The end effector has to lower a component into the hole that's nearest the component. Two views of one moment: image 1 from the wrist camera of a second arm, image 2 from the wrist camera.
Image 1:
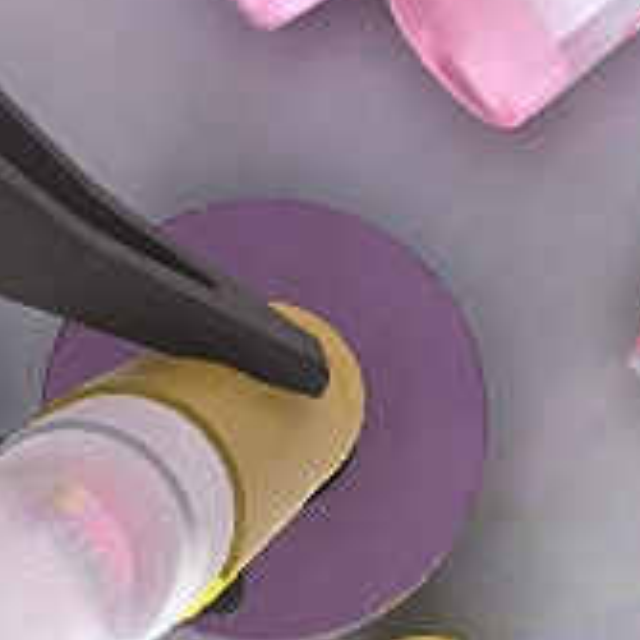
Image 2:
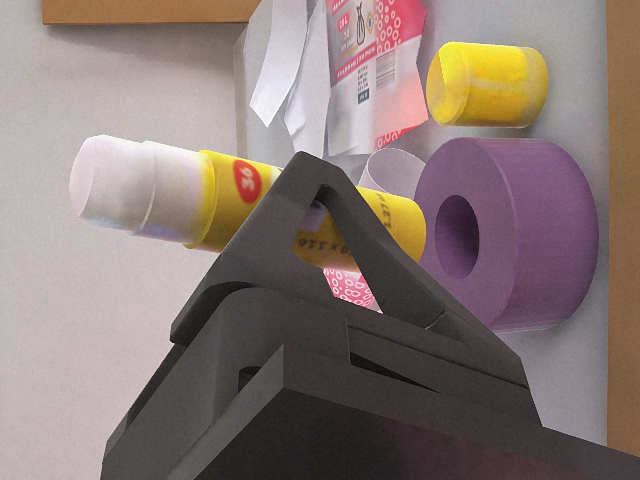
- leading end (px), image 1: [270, 396]
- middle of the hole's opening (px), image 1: [263, 416]
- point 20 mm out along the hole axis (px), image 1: [254, 399]
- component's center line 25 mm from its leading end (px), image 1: [225, 430]
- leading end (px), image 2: [399, 238]
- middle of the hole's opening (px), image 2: [455, 237]
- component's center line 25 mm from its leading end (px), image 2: [334, 225]
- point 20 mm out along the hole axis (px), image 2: [397, 239]
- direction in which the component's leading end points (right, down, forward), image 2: [0.81, 0.14, 0.56]
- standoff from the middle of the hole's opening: 18.5 mm
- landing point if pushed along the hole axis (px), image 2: [452, 235]
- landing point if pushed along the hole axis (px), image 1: [278, 412]
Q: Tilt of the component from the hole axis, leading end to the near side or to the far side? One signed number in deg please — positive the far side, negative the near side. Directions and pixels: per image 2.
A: 16
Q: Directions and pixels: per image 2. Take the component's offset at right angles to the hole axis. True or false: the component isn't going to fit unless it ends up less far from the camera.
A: True
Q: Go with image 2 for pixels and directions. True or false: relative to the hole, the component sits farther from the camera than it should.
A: True
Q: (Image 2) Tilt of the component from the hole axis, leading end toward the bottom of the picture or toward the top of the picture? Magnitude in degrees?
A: down, 10 degrees
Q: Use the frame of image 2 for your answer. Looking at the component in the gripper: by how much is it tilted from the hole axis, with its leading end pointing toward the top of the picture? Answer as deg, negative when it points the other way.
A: -10
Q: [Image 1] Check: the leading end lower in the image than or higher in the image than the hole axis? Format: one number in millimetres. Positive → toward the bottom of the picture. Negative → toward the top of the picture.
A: -0.5
